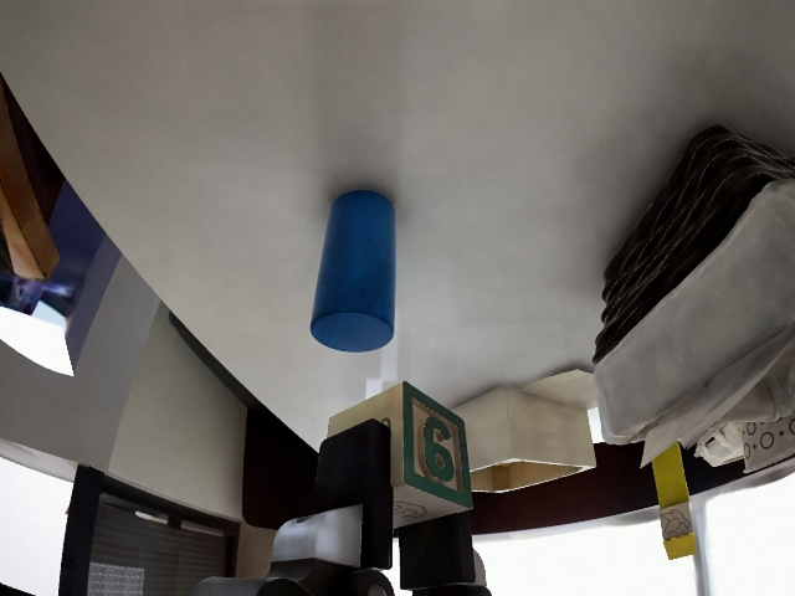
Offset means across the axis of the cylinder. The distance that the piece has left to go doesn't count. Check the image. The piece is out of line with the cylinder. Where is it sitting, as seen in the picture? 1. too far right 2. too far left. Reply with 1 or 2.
1
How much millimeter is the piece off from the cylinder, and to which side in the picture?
15.8 mm to the right
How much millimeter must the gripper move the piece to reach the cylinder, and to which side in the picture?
15.8 mm to the left
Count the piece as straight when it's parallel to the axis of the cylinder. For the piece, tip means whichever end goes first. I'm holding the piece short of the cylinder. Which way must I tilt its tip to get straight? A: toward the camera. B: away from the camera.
A
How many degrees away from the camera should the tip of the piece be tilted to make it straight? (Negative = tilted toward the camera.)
-12°
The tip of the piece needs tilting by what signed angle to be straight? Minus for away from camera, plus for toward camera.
+12°
